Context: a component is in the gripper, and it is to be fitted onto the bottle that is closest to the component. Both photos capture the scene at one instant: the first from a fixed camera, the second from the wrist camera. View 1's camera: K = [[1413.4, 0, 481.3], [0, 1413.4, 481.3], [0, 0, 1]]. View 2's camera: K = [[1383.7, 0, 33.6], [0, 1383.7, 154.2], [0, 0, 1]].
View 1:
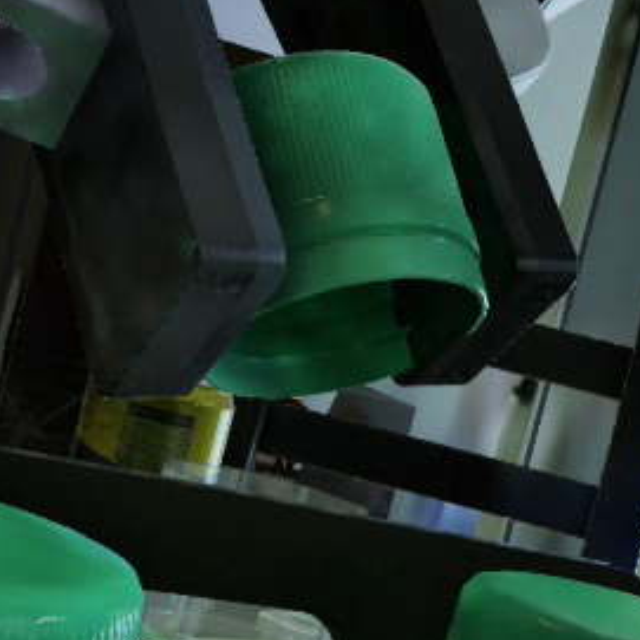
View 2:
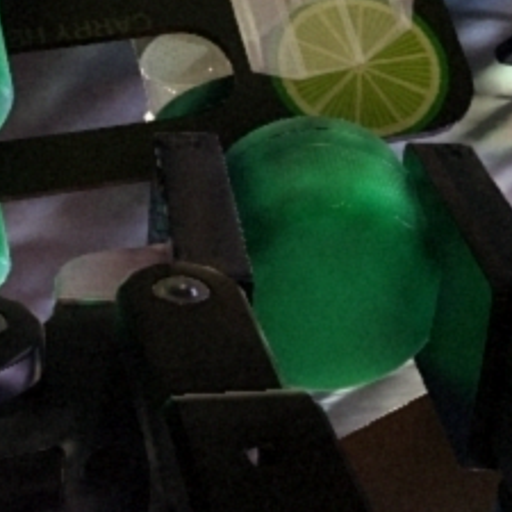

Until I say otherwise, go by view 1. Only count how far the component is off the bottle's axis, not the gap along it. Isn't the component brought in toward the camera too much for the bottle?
Yes
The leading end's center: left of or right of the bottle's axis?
right
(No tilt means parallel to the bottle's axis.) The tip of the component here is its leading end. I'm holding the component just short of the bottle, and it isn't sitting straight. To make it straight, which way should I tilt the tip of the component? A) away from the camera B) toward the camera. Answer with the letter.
A
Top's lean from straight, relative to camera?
24° away from the camera.
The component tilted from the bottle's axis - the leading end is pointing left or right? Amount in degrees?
27° right
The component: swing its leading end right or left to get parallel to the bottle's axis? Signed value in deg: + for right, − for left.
-27
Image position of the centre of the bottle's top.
(268, 488)
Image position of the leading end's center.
(345, 342)
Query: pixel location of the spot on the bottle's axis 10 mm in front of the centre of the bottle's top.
(295, 387)
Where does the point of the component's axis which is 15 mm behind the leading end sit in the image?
(304, 185)
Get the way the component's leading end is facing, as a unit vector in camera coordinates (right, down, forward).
[0.26, 0.94, -0.23]
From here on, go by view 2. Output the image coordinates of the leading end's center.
(304, 205)
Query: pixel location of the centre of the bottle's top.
(330, 34)
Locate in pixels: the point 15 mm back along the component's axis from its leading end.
(323, 276)
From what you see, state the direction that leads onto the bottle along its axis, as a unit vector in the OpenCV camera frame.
[-0.18, -0.88, 0.44]
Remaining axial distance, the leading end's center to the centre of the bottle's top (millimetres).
15.5 mm
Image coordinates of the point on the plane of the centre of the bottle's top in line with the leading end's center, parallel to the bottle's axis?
(271, 96)
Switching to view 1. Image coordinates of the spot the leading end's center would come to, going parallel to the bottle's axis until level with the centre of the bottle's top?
(299, 516)
